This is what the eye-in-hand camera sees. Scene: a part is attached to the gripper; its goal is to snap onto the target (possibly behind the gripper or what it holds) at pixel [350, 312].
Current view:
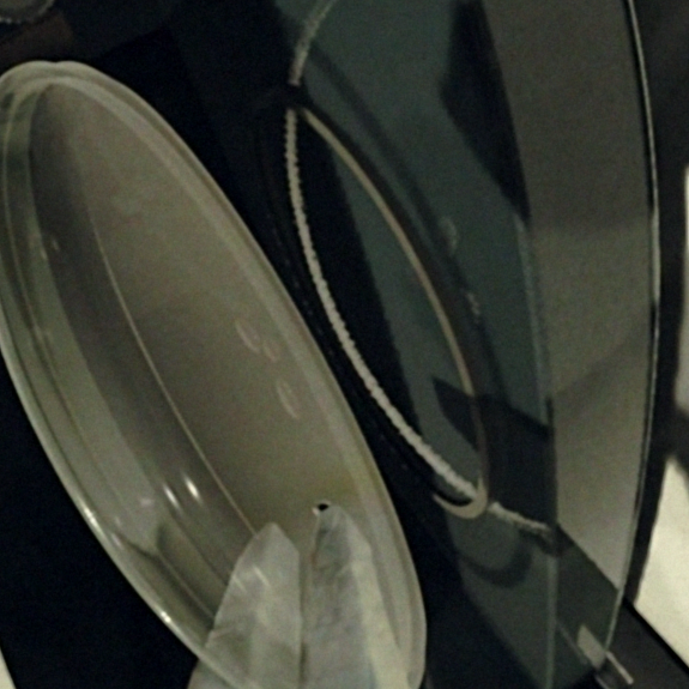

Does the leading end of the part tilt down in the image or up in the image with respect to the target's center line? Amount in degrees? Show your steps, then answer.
Leading end at (282, 353)
10 mm back along its center line: (260, 365)
If it were straight, that would be at (260, 365)
The difference has a component of 0.7 px down in the image
At about 2.53 px/mm, that's 0.7 / 2.53 = 0.3 mm
Its tail end leans asin(0.3 / 10) = 2° that way, so its leading end points up in the image
So: up, 2°
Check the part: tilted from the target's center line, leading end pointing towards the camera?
yes
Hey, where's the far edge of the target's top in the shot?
(319, 329)
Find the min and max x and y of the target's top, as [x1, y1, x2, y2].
[247, 92, 489, 518]
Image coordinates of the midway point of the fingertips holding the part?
(319, 523)
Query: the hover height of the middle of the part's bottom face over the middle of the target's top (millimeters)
31.7 mm
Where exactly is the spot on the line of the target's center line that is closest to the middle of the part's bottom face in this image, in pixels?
(280, 349)
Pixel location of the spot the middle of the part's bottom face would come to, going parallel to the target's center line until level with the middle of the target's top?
(352, 317)
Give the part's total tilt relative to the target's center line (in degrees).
14°
